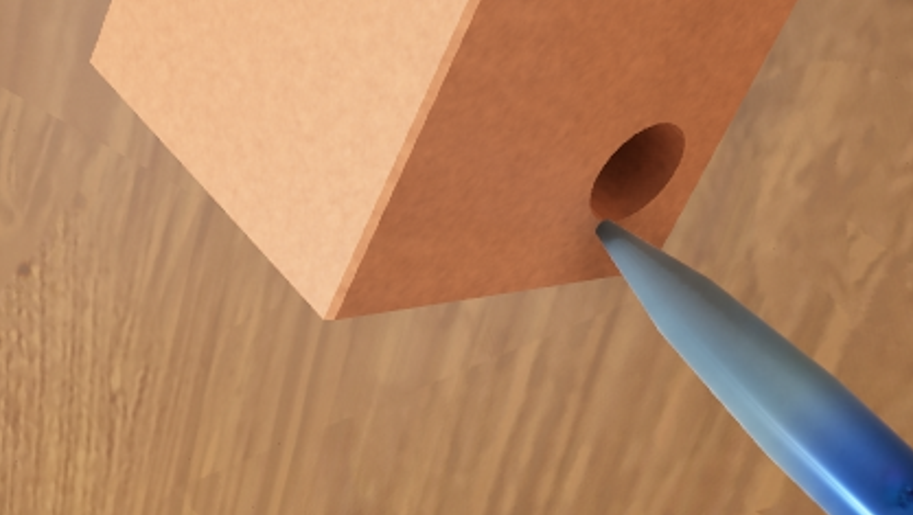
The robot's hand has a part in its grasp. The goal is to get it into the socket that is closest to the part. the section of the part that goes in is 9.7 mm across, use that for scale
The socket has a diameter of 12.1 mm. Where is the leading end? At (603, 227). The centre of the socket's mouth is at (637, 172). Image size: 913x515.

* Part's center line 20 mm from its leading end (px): (734, 352)
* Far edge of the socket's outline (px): (658, 194)
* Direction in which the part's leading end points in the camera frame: [-0.65, -0.63, 0.42]
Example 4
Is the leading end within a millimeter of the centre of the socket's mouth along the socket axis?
Yes
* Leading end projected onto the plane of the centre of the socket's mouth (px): (600, 224)
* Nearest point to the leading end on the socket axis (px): (640, 175)
